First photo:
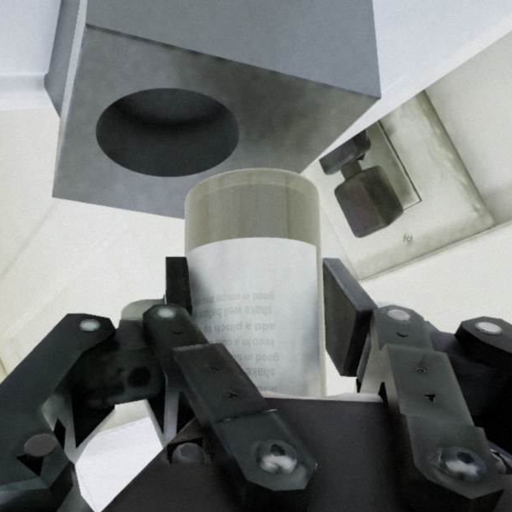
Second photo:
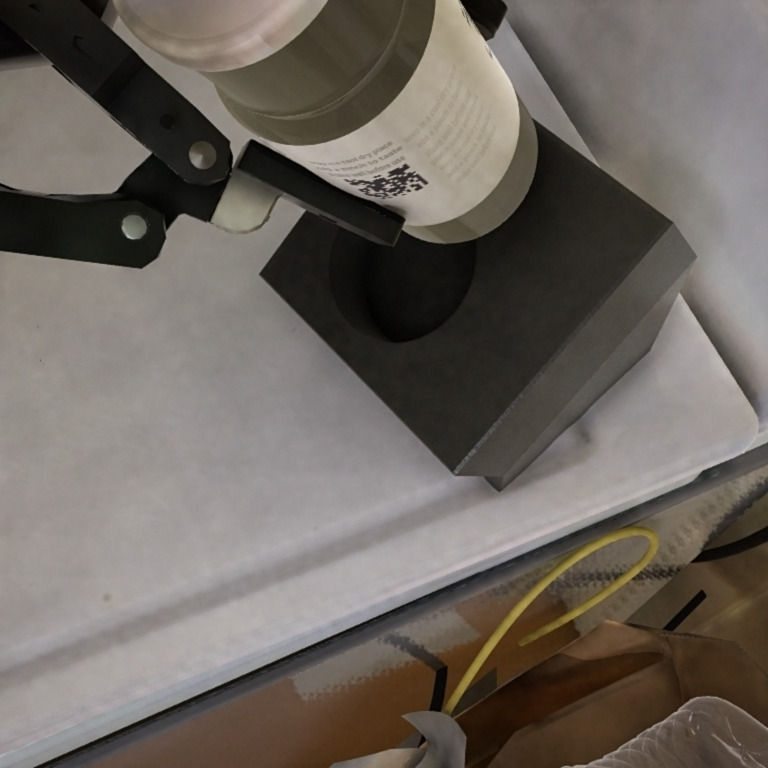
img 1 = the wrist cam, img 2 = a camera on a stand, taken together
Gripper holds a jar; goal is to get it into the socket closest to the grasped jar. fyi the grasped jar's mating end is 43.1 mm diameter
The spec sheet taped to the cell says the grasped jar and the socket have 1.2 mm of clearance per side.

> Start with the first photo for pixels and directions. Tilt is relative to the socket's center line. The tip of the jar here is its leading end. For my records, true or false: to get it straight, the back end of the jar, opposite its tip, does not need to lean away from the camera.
True

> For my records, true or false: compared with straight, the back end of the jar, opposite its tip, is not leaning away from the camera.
False

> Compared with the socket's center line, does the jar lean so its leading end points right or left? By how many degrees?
left, 1 deg

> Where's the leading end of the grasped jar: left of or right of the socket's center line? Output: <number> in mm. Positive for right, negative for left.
27

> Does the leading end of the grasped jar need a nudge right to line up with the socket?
no

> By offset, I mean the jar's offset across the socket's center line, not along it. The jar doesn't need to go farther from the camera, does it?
No, it doesn't.

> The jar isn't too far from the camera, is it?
Yes, it is.
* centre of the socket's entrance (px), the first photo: [167, 138]
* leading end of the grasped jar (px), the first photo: [250, 195]
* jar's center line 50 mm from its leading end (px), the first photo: [252, 345]
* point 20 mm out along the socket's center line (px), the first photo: [164, 194]
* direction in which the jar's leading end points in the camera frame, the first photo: [0.02, -0.98, 0.17]
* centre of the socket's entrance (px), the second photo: [399, 260]
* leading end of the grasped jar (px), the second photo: [456, 162]
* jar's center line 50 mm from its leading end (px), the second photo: [381, 86]
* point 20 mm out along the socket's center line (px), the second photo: [364, 243]
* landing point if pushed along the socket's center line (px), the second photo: [475, 177]
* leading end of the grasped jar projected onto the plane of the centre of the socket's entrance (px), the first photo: [249, 160]

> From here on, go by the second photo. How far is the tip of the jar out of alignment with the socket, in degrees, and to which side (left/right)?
6 degrees, left

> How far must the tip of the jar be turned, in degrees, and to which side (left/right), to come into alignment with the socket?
6 degrees, right
